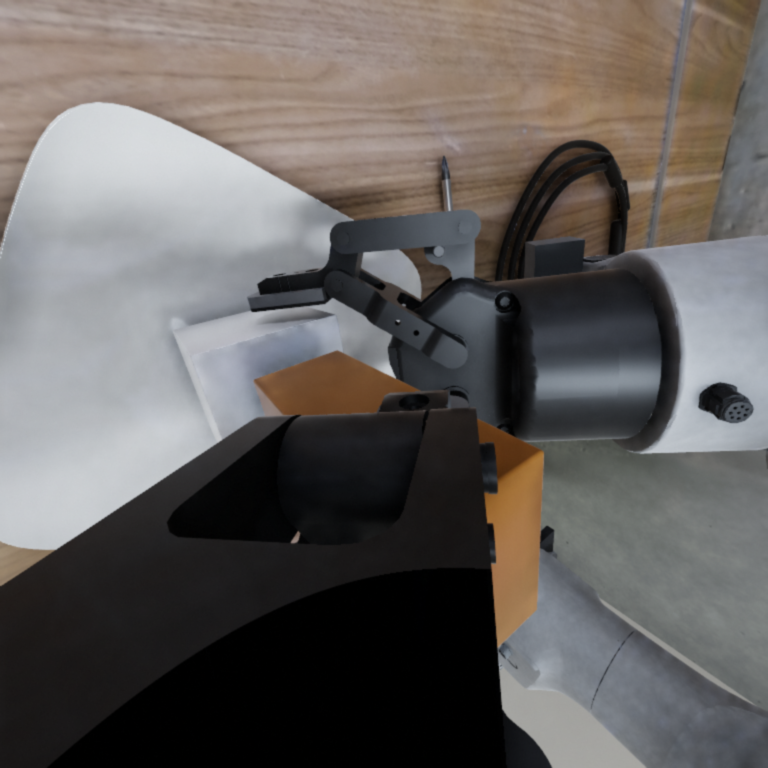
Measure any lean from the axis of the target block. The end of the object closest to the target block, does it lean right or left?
It leans right.
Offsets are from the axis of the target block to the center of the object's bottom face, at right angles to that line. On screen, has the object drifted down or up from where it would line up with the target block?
Down
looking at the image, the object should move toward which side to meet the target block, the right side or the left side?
the left side
